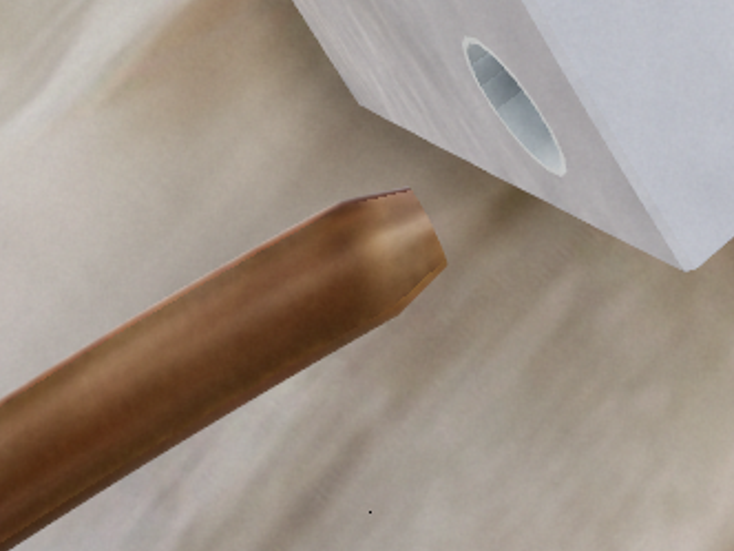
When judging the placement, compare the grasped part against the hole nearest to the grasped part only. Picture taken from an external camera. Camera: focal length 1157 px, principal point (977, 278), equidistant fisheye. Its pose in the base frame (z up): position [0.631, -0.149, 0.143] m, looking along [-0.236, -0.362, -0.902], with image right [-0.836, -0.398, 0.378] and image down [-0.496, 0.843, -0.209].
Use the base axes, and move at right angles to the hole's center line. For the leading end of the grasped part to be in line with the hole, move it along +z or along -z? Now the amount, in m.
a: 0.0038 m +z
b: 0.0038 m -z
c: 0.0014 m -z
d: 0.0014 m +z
a
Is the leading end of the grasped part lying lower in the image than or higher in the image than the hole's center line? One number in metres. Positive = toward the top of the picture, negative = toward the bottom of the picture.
-0.0028
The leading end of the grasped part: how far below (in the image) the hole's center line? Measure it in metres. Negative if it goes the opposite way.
0.0028
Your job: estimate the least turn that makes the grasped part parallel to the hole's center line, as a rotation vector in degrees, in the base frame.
[-3, 1, 11]
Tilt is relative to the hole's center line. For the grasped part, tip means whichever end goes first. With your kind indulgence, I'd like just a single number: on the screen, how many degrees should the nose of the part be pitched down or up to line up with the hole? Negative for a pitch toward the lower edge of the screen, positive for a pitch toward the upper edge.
+11°
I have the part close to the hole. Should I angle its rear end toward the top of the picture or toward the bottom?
Bottom
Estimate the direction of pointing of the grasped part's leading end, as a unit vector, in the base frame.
[-0.50, -0.86, -0.06]
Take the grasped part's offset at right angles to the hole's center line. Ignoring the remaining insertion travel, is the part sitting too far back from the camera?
Yes.
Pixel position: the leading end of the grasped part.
(427, 227)
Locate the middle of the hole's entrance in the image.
(513, 107)
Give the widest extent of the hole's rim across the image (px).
153
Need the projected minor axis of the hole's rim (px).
34
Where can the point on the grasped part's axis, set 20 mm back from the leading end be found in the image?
(179, 366)
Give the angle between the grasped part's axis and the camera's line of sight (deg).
83
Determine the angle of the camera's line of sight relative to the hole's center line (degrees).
77
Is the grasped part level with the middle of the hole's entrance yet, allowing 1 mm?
No
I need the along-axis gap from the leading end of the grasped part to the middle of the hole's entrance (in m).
0.0093
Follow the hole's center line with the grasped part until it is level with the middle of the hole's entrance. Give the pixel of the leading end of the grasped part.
(528, 145)
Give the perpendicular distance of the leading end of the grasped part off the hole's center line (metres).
0.0042
